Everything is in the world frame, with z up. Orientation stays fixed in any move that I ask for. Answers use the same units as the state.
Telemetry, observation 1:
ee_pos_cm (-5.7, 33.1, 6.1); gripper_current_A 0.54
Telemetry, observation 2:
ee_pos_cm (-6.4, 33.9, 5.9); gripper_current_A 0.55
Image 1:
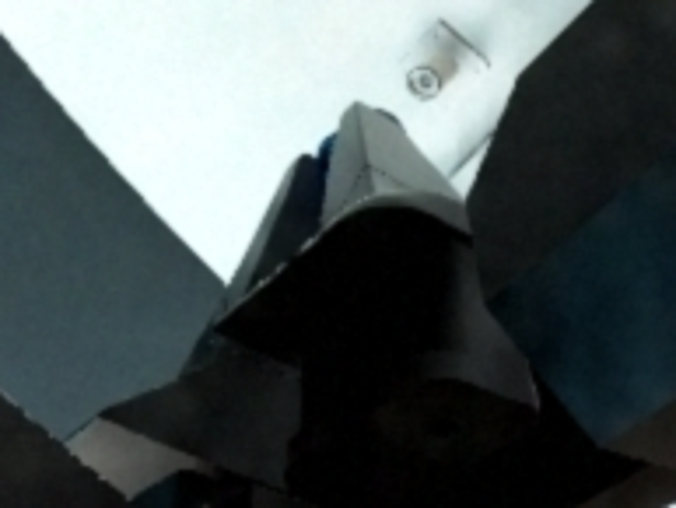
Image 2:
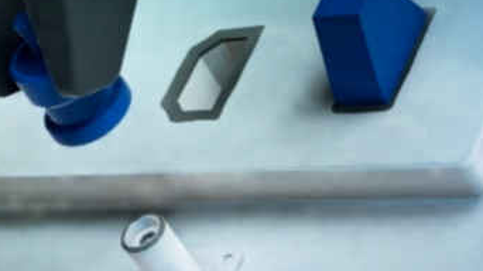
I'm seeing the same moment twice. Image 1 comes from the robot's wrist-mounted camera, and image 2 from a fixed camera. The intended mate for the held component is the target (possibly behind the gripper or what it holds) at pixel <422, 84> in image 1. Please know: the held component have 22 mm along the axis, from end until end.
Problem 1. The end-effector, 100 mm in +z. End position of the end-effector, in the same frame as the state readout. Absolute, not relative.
(-6.4, 33.9, 15.9)
